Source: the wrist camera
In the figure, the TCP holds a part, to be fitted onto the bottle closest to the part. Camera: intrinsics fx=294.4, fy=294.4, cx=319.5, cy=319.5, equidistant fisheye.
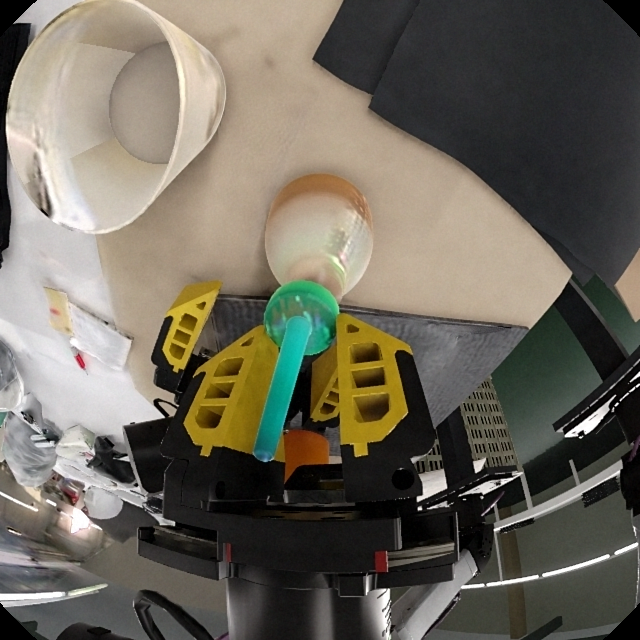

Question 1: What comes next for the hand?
Tilt the part's rear end 6° right and 12° away from the camera, pivoting on its leading end. Move the part 0.5 cm right and 0.7 cm towards the camera. Then slide it straight on.
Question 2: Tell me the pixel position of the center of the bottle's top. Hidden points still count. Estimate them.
(315, 294)
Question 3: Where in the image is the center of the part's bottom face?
(304, 312)
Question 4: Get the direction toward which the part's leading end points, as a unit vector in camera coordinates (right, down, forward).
[0.11, -0.50, 0.86]
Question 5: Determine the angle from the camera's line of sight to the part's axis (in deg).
30
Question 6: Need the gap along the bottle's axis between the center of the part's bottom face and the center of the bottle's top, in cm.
0.6
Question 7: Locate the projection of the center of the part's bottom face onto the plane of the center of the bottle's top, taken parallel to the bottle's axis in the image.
(304, 304)
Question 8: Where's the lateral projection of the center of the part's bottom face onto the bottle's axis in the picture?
(315, 301)
